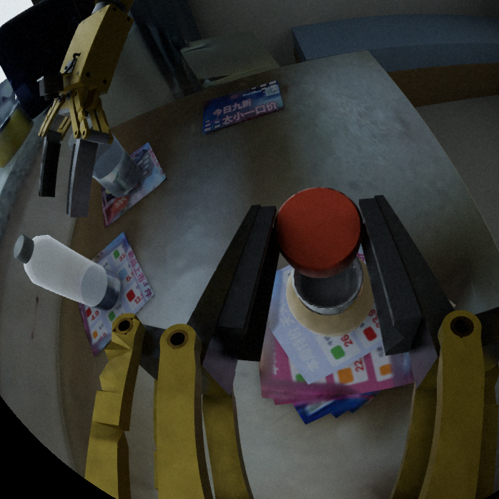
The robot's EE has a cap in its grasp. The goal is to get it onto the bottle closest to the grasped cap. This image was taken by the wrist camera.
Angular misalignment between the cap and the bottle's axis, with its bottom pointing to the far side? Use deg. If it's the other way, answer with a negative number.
4

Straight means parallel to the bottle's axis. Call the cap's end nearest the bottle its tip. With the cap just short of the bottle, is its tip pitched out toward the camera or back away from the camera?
Back away from the camera

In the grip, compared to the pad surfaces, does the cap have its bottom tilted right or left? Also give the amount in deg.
right, 1°

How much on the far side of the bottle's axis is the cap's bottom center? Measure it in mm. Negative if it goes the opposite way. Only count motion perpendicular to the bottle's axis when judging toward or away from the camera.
18.0

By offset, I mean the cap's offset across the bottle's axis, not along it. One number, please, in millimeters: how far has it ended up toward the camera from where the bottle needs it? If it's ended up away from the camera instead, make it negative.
-18.0 mm

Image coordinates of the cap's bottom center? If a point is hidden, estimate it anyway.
[320, 239]

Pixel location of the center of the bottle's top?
[327, 275]

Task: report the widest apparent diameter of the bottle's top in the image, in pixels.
73 px

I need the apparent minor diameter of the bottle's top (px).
68 px

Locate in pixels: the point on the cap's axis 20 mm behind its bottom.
[317, 225]

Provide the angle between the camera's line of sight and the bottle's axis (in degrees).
14°

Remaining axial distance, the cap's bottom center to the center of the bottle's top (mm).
Unclear from nearly end-on: roughly 0 to 8 mm. A look from the side would settle it.

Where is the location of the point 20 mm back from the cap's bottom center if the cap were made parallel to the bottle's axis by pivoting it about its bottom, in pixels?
[317, 222]

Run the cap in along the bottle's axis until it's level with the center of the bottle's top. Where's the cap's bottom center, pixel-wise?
[321, 243]
